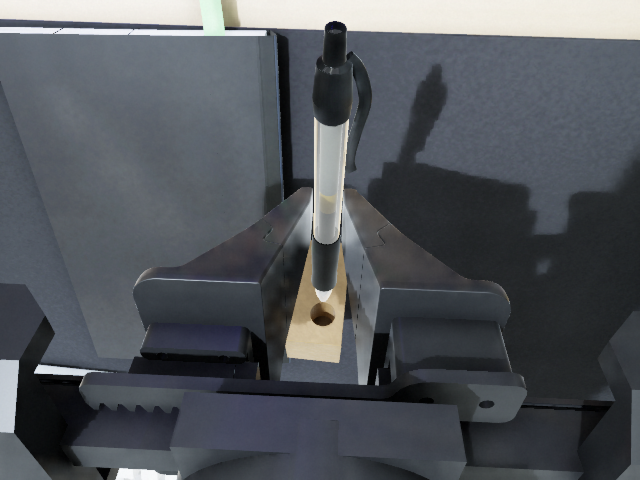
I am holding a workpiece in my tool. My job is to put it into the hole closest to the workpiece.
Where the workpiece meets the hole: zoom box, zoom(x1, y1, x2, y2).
zoom(270, 250, 370, 350)
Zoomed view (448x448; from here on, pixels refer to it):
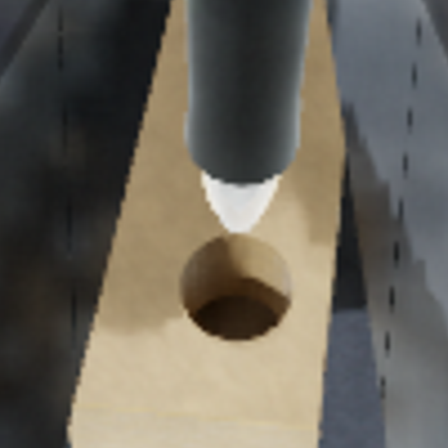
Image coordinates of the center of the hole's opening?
(236, 287)
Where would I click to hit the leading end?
(238, 217)
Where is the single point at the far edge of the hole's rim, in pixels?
(237, 234)
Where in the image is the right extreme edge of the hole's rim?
(293, 288)
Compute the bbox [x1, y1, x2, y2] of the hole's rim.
[179, 234, 293, 341]
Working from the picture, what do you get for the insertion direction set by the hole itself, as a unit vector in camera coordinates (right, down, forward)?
[0.00, 0.48, 0.88]
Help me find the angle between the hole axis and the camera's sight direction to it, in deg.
20 deg
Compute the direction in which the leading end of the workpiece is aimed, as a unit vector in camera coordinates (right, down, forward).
[-0.02, 0.55, 0.84]
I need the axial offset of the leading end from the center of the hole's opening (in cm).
2.12 cm
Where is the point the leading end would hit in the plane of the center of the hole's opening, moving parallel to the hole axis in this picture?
(236, 286)
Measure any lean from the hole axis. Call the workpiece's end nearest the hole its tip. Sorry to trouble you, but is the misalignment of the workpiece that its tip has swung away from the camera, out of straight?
No
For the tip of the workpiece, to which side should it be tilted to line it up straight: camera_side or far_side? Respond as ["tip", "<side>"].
["tip", "far_side"]
